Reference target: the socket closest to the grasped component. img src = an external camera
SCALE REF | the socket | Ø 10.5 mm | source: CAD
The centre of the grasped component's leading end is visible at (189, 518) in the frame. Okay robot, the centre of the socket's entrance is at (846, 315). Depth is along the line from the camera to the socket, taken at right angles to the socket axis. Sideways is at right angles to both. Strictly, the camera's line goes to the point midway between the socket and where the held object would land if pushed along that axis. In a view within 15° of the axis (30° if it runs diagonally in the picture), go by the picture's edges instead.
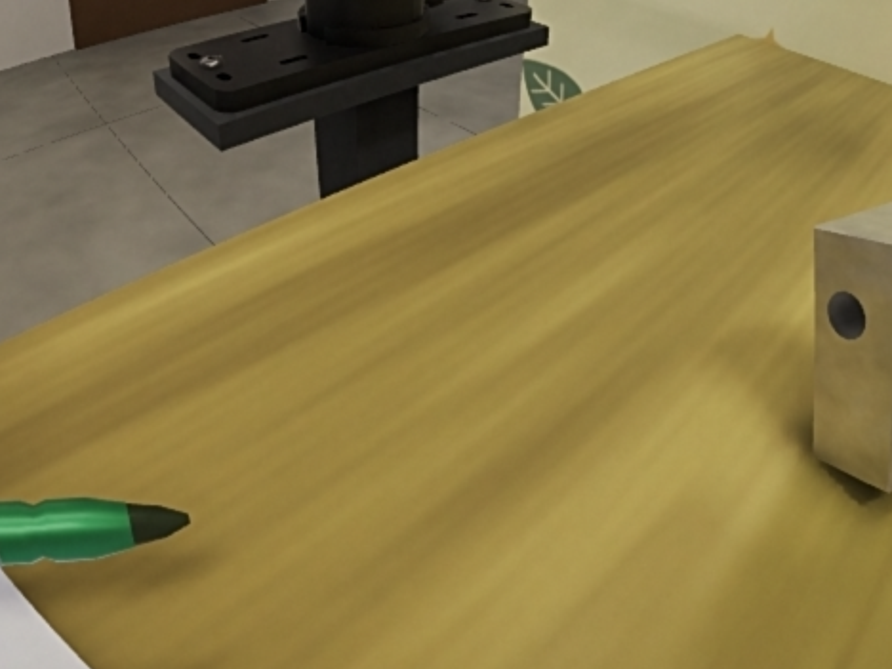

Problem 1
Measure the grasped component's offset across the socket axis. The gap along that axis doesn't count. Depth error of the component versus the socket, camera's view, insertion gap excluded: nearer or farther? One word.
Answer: farther

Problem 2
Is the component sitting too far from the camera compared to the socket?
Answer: Yes

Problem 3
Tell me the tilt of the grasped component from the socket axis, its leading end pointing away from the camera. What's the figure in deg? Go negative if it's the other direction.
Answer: 15

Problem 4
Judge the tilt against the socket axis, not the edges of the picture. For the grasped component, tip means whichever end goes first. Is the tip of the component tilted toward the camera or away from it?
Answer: away

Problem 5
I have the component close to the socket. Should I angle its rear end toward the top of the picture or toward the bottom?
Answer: Bottom
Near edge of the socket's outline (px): (863, 308)
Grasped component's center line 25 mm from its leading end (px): (25, 531)
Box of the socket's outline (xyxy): [827, 290, 865, 340]
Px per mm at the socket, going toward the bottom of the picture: 4.8
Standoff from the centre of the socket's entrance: 122.7 mm
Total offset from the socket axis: 5.0 mm
